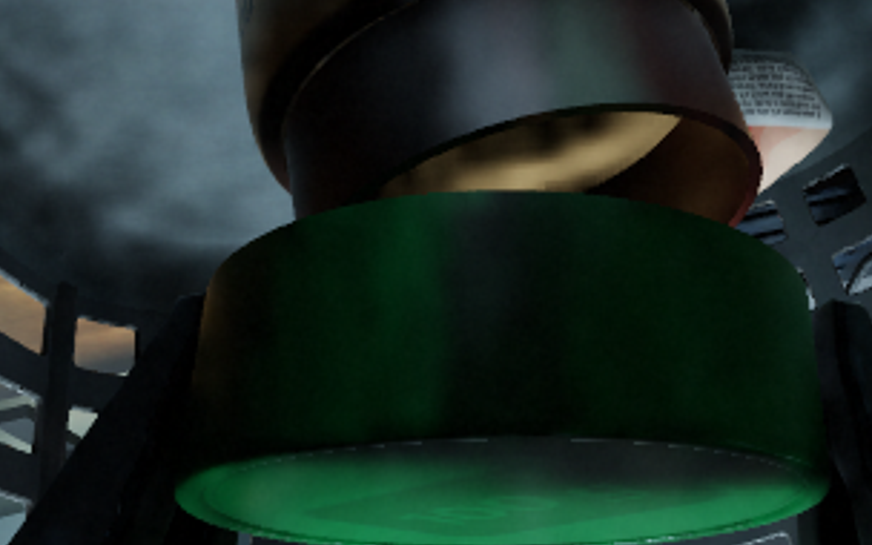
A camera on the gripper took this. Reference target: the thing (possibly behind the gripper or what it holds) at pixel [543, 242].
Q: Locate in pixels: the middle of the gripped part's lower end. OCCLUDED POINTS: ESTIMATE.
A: (515, 327)
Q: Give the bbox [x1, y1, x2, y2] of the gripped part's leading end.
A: [207, 189, 806, 406]
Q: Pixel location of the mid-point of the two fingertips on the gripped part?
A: (517, 326)
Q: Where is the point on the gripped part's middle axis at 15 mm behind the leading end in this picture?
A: (513, 458)
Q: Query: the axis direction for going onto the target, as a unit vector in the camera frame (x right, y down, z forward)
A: [-0.27, -0.84, 0.47]
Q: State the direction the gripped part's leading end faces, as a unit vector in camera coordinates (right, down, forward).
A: [-0.03, -0.87, 0.48]
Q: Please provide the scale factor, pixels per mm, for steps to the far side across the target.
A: 3.4
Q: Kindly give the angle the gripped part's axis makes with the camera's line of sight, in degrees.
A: 70 degrees
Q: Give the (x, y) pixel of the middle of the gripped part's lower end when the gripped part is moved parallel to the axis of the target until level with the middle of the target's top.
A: (493, 239)
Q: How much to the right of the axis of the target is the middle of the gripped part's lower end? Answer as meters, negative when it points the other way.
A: -0.0059
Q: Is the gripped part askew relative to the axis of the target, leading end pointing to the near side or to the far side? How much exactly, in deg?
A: Far side, 1 degree
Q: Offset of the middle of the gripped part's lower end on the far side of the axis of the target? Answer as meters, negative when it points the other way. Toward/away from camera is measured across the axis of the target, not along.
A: -0.0046
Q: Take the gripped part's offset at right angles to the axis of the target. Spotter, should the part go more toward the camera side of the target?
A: No
